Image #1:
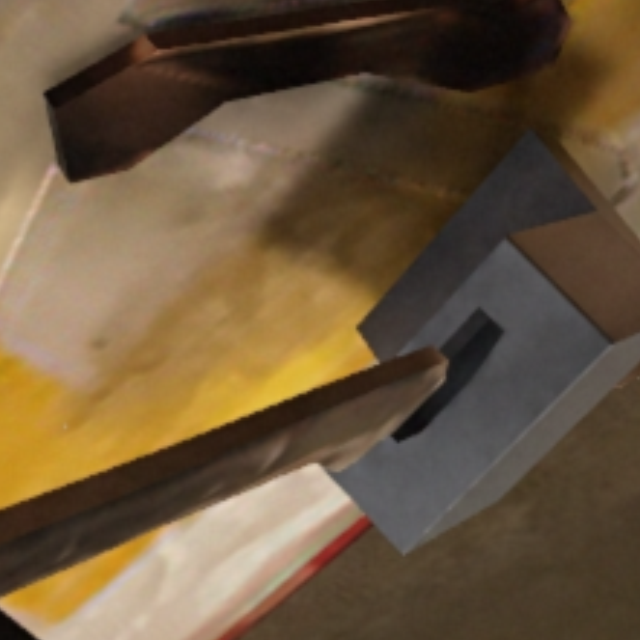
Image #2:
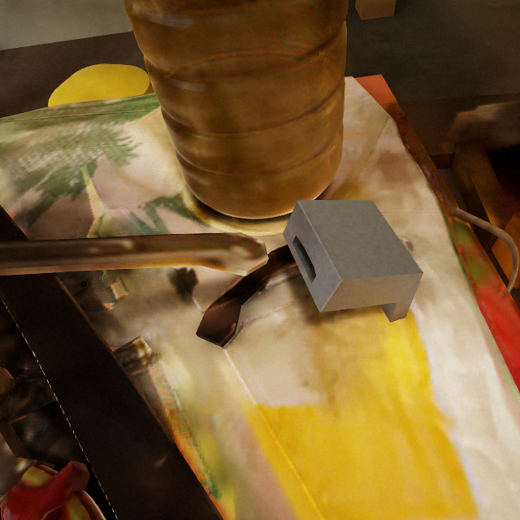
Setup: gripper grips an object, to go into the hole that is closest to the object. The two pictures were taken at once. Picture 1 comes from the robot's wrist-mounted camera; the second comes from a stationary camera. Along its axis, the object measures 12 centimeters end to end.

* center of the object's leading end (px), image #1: (417, 394)
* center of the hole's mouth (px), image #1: (440, 379)
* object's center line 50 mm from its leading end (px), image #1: (203, 486)
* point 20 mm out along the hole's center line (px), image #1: (372, 407)
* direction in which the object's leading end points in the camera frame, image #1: [0.53, -0.22, 0.82]
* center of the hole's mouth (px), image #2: (304, 257)
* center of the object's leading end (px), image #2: (266, 251)
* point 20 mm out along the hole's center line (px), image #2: (252, 260)
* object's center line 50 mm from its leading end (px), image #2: (110, 260)
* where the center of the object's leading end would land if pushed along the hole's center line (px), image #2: (303, 249)
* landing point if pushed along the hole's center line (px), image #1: (463, 375)
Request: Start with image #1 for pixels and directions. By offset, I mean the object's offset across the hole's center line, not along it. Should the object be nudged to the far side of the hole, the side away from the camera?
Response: Yes
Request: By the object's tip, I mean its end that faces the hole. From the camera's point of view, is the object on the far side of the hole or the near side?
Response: The near side
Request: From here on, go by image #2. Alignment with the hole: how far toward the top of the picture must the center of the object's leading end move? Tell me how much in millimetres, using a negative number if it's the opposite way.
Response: -2.9
